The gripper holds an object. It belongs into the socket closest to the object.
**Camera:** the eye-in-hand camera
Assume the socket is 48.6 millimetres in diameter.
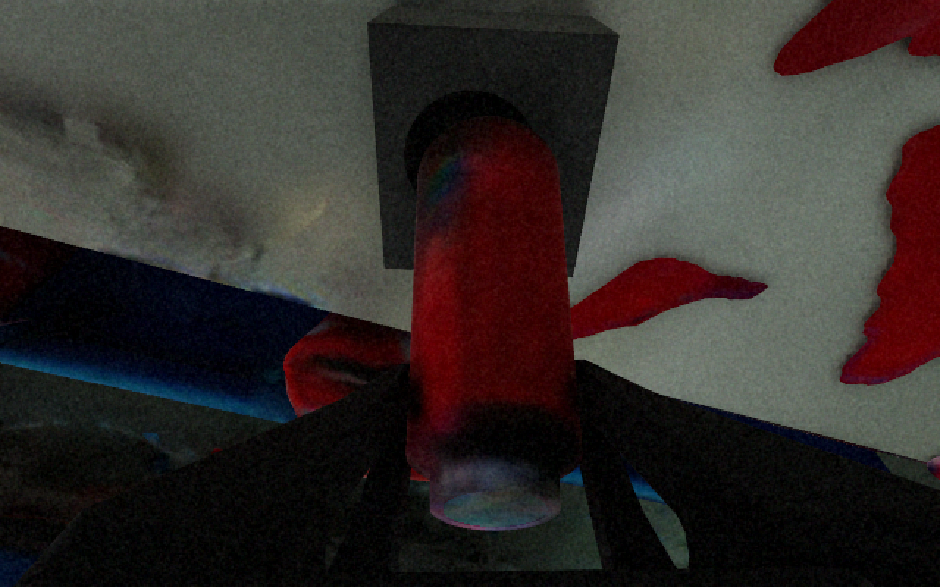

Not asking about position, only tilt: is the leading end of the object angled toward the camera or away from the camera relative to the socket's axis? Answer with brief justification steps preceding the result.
If it were straight, the object would be seen about 22° from end-on
It's seen about 35° from end-on
Its tail end leans 35 - 22 = 13° away from the camera, so its leading end points toward the camera
Answer: Toward

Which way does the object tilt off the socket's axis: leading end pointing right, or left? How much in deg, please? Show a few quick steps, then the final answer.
Leading end at (487, 176)
50 mm back along its center line: (490, 283)
If it were straight, that would be at (488, 250)
The difference has a component of 3.8 px right
At about 3.75 px/mm, that's 3.8 / 3.75 = 1.0 mm
Its tail end leans asin(1.0 / 50) = 1° that way, so its leading end points left
Answer: Left, 1°
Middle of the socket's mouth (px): (470, 160)
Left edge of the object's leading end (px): (421, 175)
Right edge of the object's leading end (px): (554, 177)
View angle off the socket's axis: 20°
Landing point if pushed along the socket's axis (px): (487, 161)
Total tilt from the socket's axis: 13°
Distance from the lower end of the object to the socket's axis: 6.2 mm
